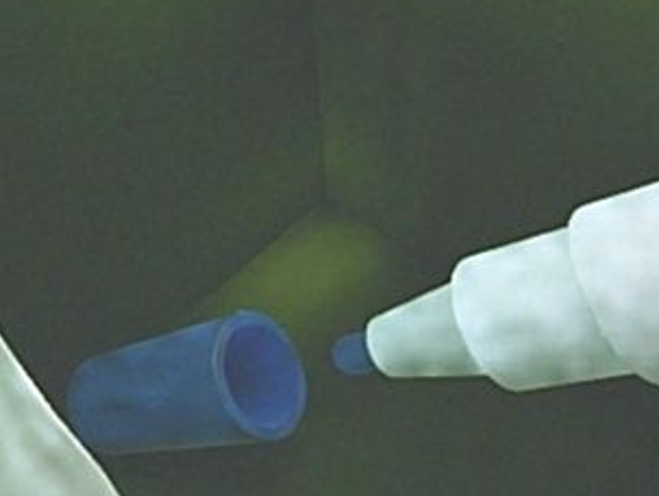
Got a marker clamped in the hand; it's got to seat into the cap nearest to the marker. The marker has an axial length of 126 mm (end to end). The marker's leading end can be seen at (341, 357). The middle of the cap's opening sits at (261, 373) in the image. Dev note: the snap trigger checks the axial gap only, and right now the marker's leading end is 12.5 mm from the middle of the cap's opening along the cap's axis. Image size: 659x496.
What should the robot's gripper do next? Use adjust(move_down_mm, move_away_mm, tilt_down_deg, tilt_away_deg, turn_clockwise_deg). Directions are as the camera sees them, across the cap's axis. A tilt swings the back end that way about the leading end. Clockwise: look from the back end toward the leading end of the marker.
adjust(0.1, 0.4, 1, 0, 0)
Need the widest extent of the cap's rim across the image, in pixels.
108 px
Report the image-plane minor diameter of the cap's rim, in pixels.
70 px
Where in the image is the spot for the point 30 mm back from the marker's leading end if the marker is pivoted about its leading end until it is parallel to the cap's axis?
(641, 299)
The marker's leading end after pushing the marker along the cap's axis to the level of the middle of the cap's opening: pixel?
(259, 373)
